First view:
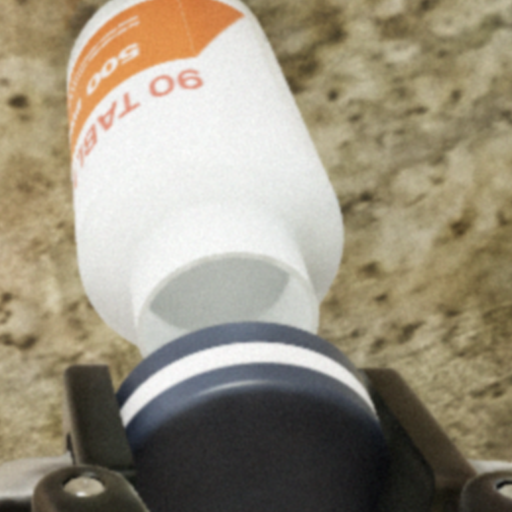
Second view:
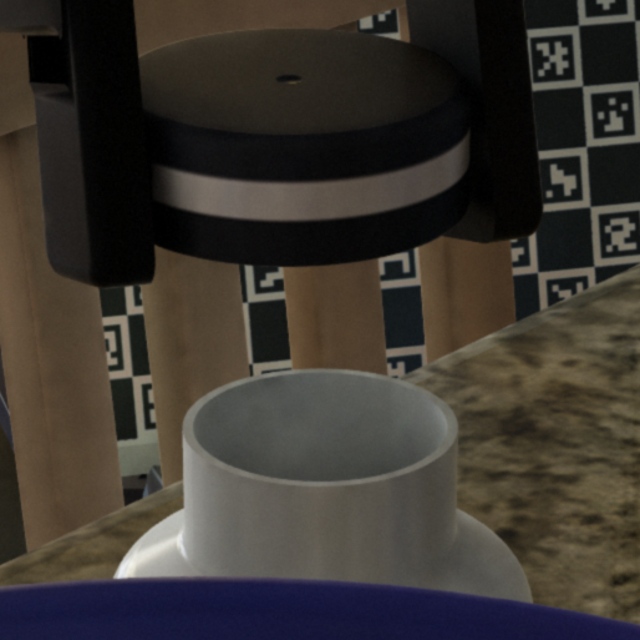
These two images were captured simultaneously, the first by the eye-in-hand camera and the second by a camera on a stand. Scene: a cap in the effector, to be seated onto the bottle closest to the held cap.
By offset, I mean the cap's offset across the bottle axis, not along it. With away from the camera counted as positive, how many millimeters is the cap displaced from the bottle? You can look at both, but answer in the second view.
1.0 mm
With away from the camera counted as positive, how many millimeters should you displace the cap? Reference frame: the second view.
-1.0 mm
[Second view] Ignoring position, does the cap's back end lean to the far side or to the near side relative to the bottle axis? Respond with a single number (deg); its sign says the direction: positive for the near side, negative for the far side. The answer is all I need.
-1
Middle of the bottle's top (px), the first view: (227, 326)
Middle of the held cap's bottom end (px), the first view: (235, 422)
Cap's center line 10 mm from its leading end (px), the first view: (246, 468)
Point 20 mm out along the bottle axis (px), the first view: (245, 403)
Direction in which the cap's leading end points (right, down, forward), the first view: [0.02, -0.60, 0.80]
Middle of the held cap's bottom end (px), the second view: (290, 203)
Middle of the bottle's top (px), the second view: (320, 425)
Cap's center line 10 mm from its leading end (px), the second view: (289, 117)
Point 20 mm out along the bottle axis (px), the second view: (320, 263)
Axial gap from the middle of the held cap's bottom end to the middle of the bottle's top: 26.8 mm
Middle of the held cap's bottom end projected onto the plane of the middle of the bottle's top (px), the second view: (291, 421)
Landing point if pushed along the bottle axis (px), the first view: (212, 317)
